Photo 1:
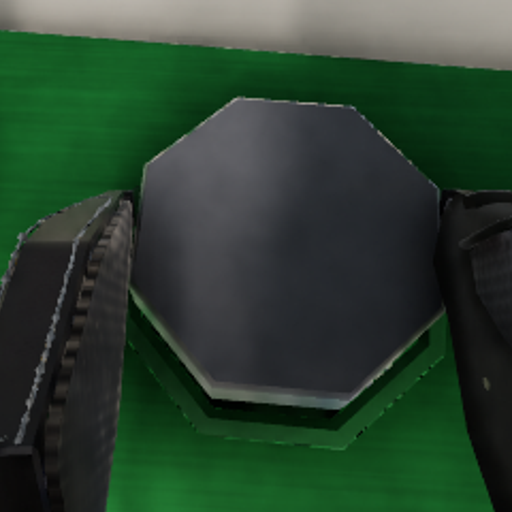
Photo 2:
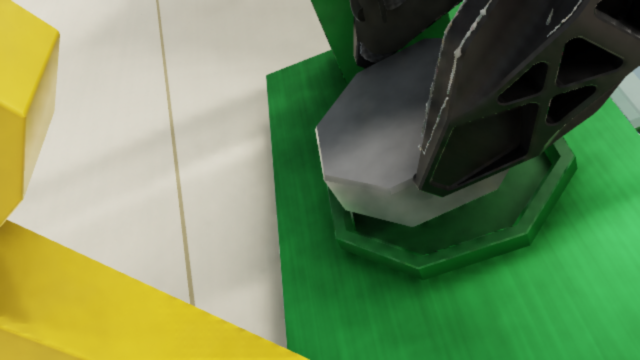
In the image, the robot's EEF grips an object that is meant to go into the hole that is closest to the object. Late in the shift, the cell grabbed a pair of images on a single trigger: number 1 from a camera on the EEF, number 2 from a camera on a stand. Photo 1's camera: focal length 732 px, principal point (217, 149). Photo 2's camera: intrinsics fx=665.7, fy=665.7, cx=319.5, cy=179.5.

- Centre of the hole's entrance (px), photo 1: (281, 269)
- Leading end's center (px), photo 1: (281, 258)
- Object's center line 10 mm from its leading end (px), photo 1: (287, 237)
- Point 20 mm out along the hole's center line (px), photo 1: (291, 246)
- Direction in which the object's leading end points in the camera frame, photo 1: [-0.01, 0.43, 0.90]
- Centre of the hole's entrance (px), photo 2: (439, 165)
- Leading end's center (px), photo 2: (430, 144)
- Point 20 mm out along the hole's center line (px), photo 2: (416, 98)
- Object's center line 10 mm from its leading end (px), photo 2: (412, 112)
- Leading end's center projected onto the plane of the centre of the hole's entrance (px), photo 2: (438, 167)
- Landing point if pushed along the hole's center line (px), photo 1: (278, 266)
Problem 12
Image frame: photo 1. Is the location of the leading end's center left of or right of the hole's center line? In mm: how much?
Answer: Left, 0.5 mm
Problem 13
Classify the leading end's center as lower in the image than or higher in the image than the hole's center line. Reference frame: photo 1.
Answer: Higher
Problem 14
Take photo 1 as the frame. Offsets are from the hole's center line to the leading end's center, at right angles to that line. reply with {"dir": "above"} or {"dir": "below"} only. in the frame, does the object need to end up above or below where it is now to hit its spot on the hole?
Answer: {"dir": "below"}
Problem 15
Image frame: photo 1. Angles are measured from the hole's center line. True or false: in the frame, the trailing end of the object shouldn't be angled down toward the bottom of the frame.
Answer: False
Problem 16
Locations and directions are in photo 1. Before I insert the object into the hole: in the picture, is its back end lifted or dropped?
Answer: Lifted
